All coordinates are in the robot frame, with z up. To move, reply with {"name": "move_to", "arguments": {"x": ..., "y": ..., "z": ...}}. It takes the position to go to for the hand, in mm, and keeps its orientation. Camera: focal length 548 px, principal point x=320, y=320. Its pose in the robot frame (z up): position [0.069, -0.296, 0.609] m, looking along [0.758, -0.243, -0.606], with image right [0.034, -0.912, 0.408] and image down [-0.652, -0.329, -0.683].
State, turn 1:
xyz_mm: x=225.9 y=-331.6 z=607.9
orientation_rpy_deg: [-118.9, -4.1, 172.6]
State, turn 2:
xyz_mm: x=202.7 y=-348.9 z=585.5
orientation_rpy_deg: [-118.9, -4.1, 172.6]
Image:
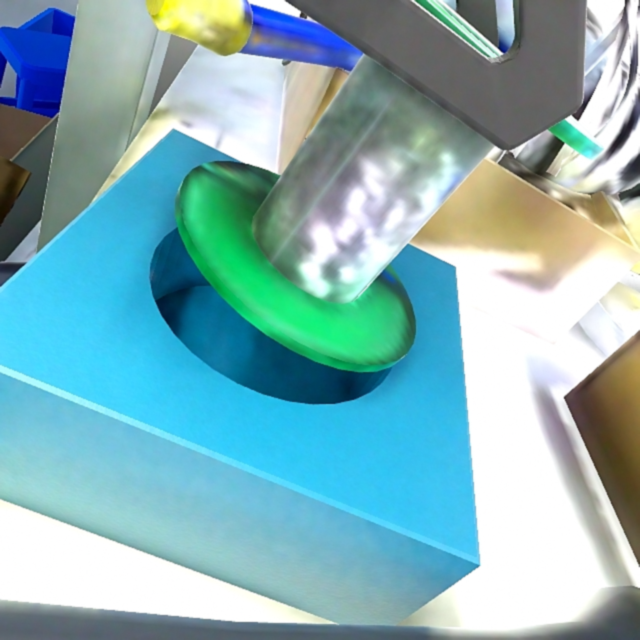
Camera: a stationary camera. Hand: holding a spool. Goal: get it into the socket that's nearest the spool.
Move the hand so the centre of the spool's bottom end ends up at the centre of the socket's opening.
{"name": "move_to", "arguments": {"x": 203.2, "y": -348.4, "z": 569.5}}
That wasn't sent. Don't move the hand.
{"name": "move_to", "arguments": {"x": 202.7, "y": -348.9, "z": 585.5}}
